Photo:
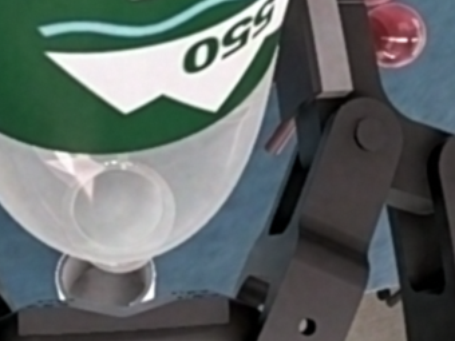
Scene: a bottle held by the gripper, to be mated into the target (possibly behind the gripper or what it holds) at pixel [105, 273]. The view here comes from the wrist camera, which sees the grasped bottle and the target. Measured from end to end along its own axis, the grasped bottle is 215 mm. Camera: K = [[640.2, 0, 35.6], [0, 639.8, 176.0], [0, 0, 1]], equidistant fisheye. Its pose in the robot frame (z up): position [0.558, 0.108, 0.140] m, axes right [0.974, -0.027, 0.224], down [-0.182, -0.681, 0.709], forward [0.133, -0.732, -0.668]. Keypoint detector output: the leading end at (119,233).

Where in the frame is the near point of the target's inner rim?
(107,311)

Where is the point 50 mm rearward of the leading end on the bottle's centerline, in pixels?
(114,152)

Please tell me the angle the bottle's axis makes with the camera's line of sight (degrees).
23 degrees

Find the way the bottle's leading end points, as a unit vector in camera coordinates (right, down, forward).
[0.14, 0.48, 0.87]

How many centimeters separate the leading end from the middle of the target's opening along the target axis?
1.06 cm

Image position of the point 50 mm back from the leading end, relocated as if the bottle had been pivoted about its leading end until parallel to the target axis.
(112,118)

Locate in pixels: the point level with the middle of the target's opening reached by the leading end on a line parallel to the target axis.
(120,252)

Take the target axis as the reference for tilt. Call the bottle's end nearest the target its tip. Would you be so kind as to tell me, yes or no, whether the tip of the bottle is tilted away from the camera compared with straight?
Yes

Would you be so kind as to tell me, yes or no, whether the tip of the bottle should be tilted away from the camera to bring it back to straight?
No

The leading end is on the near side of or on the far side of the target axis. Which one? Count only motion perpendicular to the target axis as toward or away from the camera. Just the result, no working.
far side

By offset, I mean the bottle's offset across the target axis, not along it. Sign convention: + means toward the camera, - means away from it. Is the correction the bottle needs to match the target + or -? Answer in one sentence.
The correction is +.

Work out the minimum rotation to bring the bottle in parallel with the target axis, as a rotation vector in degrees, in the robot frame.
[-12, -1, -3]

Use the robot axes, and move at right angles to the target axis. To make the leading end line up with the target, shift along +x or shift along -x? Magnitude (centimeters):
-x, 0.71 cm

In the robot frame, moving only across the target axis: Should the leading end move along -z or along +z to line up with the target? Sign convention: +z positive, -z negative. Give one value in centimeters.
+0.63
